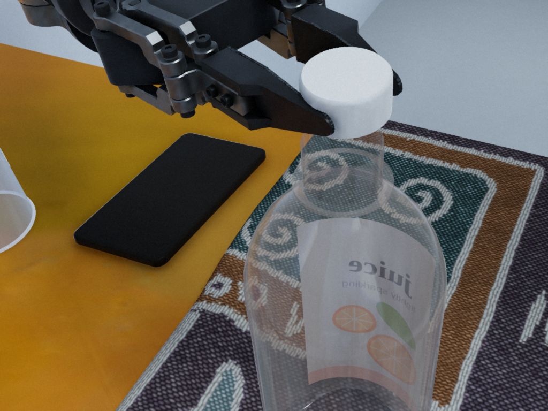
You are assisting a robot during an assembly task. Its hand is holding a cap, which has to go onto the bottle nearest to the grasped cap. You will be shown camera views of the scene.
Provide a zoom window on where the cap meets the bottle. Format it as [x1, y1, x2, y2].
[220, 0, 430, 210]
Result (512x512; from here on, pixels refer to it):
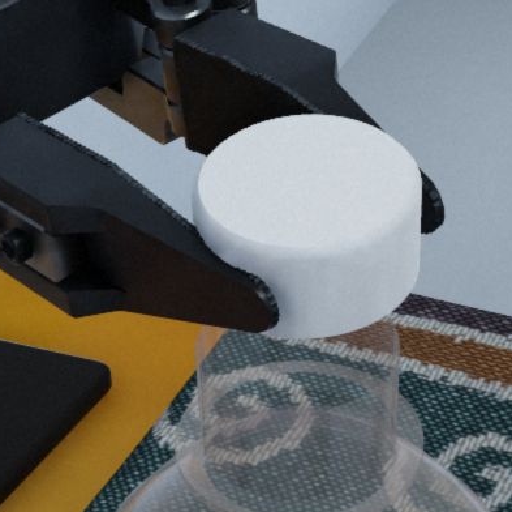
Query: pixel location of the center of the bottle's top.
(296, 433)
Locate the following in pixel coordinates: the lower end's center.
(307, 263)
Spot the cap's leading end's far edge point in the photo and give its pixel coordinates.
(306, 194)
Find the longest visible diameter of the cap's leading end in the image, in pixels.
222 px
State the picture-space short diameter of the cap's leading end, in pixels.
143 px
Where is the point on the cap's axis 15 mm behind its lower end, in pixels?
(305, 180)
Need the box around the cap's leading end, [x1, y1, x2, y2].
[197, 194, 419, 338]
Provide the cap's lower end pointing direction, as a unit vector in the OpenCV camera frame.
[0.10, 0.67, 0.74]
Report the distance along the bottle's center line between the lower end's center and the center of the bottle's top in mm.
20 mm
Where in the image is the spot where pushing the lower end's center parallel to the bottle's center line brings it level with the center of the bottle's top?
(309, 371)
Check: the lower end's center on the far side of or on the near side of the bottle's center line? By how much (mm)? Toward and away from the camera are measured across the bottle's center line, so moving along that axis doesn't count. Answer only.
far side, 15 mm
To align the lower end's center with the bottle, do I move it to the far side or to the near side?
near side
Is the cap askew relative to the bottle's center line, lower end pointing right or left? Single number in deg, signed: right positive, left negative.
1
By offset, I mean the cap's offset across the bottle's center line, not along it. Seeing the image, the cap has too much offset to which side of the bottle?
The right
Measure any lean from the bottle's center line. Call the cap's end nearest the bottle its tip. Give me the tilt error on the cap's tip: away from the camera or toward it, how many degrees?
Away from the camera, 5°
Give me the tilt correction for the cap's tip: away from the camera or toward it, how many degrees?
Toward the camera, 5°
